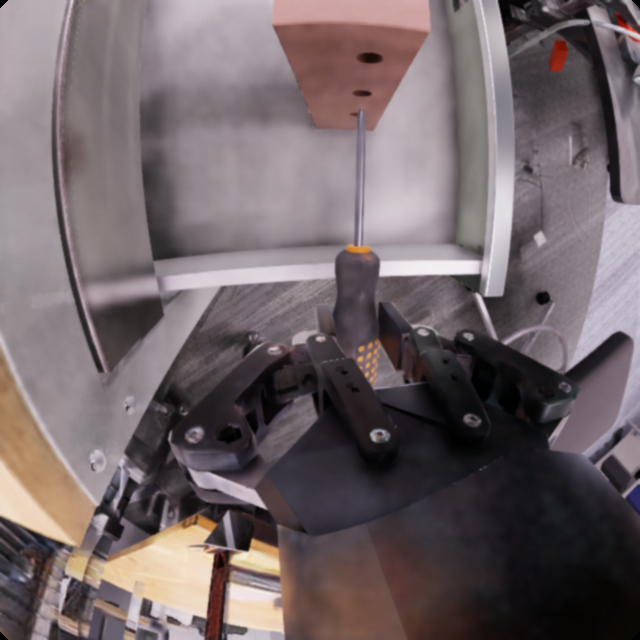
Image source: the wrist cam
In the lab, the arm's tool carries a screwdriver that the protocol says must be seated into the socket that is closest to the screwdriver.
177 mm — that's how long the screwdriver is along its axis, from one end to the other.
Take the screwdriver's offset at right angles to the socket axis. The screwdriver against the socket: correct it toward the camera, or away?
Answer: toward the camera

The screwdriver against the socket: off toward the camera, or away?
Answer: away

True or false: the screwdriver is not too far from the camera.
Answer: False
